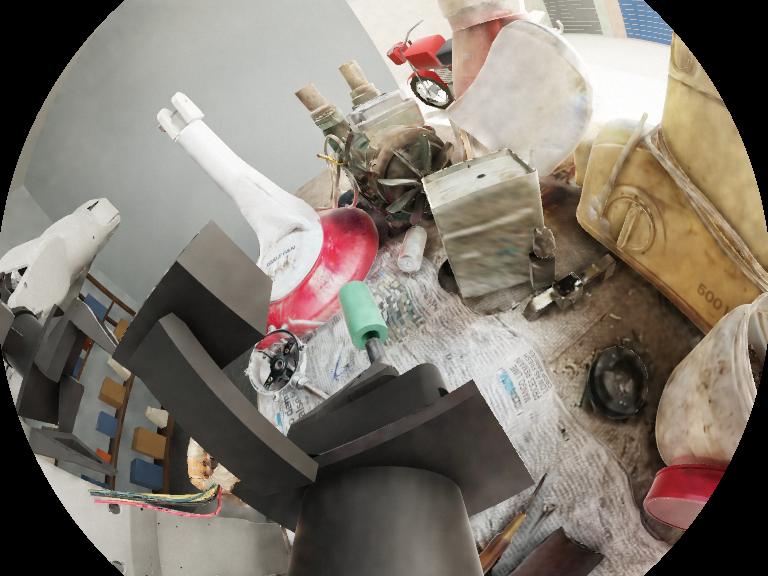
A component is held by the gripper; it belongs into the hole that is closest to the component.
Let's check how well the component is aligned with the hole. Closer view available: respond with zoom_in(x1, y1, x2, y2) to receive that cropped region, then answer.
zoom_in(330, 280, 430, 380)
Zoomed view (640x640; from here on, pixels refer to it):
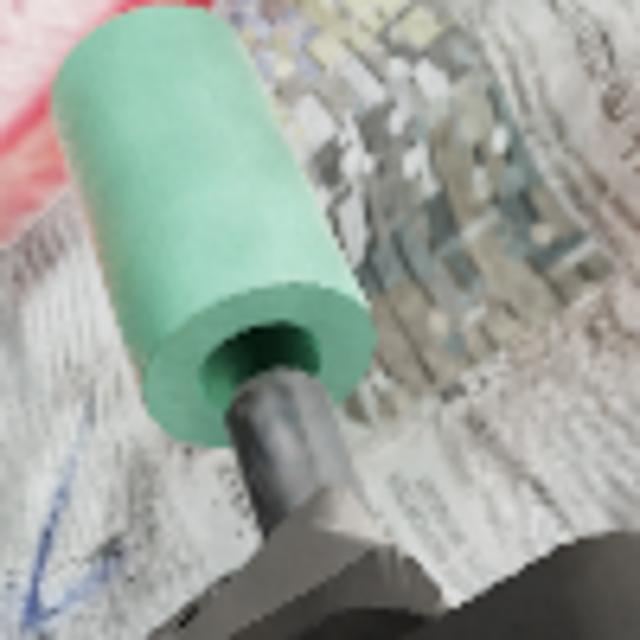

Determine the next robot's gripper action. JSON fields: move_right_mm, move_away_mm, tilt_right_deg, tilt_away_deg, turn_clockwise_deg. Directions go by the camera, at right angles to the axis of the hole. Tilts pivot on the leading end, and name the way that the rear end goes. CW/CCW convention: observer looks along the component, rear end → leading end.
{"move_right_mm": -0.1, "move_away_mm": -2.2, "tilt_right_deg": 2, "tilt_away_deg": -3, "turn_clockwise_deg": 0}
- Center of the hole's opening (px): [260, 369]
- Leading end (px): [271, 395]
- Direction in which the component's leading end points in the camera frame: [-0.30, -0.65, 0.70]
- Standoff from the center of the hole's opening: 2.4 mm
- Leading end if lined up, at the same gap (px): [267, 384]
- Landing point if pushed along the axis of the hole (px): [265, 380]
